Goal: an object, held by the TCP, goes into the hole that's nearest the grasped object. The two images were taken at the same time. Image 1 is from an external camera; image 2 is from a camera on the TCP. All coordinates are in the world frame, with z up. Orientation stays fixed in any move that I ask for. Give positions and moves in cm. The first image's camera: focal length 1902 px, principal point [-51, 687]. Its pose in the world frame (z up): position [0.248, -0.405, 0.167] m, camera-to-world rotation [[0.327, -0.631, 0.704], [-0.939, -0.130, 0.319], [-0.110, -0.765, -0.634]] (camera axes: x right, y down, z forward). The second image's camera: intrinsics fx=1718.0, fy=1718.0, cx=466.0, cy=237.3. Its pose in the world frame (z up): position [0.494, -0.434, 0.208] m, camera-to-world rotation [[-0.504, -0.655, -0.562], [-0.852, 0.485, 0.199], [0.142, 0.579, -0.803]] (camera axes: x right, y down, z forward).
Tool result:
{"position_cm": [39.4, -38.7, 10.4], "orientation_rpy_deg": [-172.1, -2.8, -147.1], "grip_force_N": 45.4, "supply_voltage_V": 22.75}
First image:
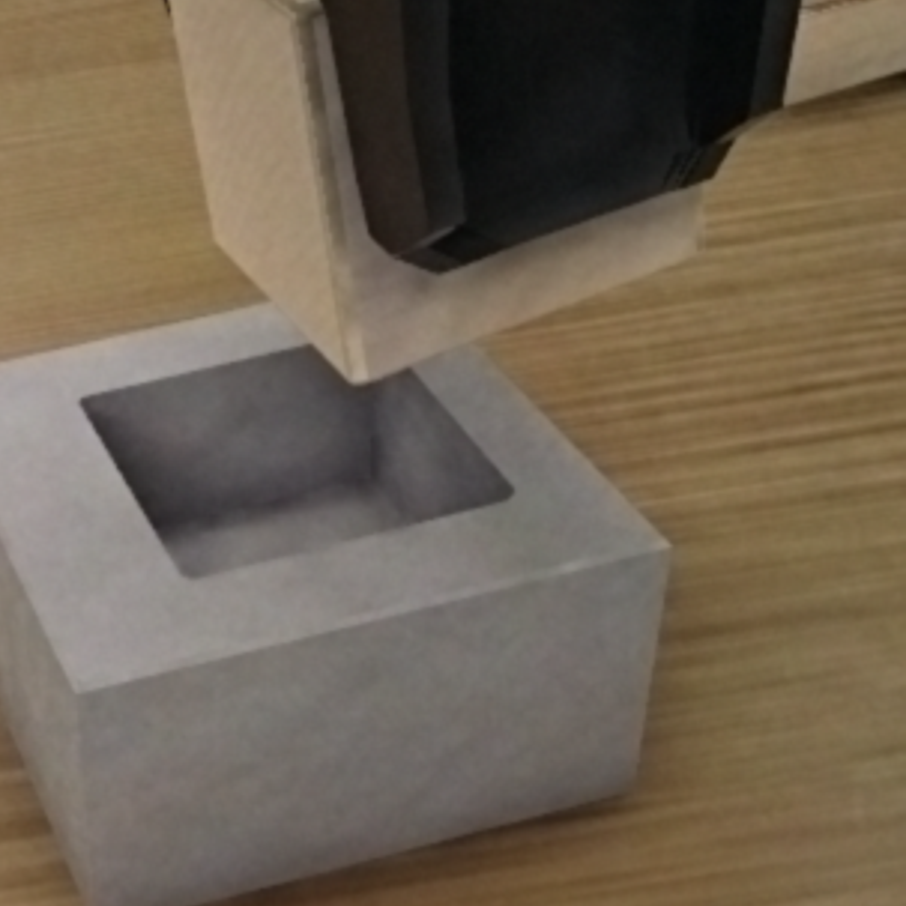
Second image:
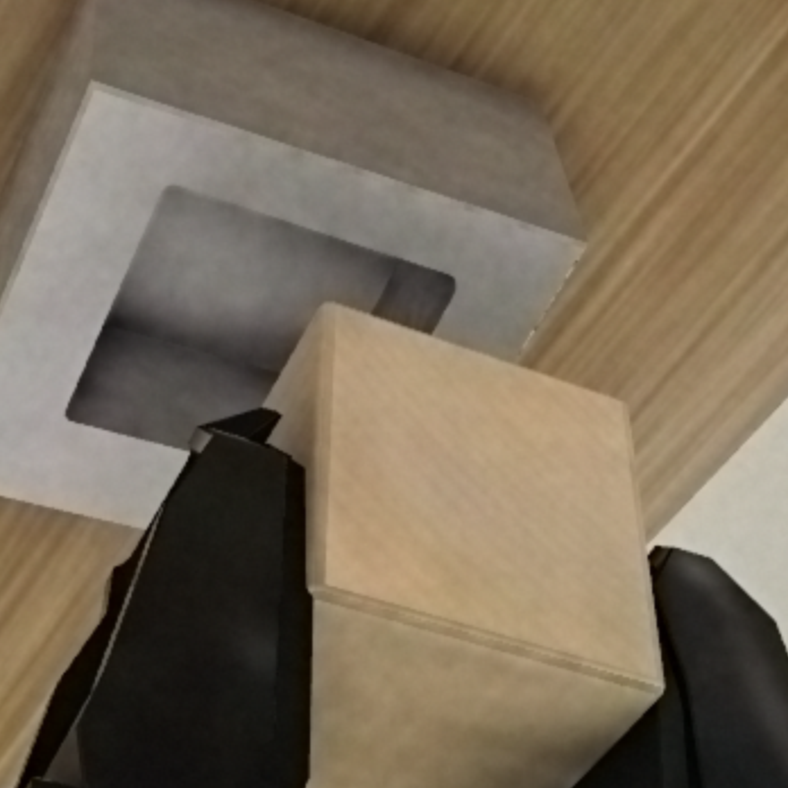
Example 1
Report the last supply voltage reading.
22.75 V
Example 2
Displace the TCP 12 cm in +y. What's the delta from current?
[0.0, 12.0, 0.0]
